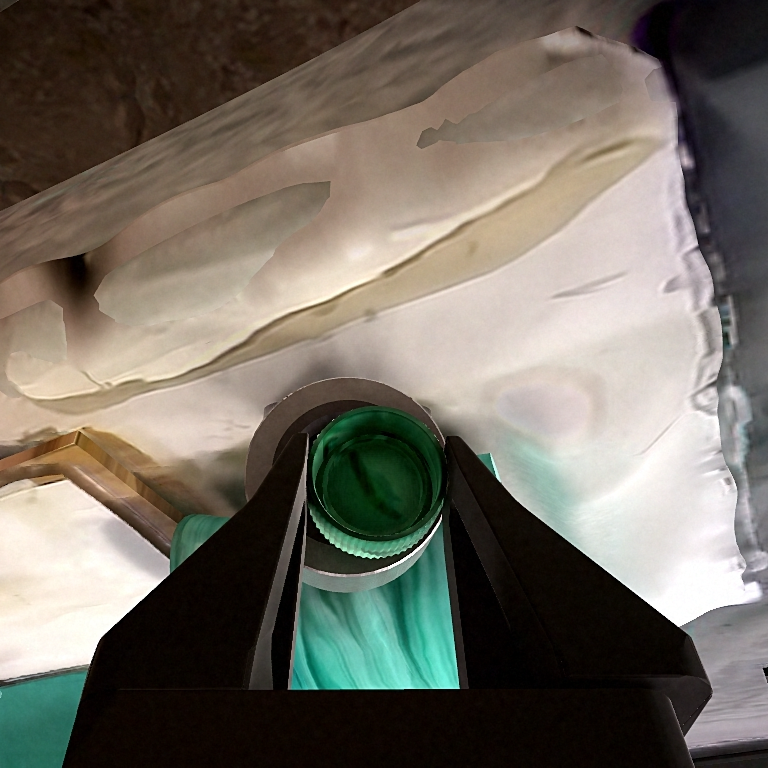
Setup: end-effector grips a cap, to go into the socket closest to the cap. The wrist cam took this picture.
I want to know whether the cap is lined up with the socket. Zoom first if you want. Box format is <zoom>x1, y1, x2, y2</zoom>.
<zoom>150, 320, 550, 720</zoom>
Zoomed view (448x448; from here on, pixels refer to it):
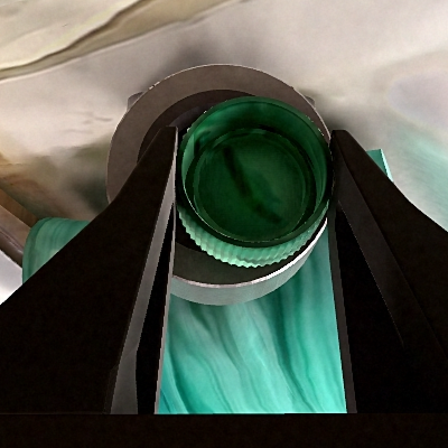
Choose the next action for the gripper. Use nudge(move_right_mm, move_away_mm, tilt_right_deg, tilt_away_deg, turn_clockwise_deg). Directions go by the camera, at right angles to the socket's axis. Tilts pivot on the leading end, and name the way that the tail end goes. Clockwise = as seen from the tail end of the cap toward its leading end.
nudge(-6.6, 8.9, 0, 0, 0)
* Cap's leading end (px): (250, 193)
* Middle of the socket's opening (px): (222, 168)
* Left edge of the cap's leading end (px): (176, 184)
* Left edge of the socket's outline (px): (151, 160)
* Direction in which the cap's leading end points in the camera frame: [-0.07, 0.41, 0.91]
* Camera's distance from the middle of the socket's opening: 18.7 cm
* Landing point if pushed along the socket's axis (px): (247, 209)
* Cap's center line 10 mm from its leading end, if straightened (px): (252, 179)
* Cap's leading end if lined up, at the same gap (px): (223, 149)
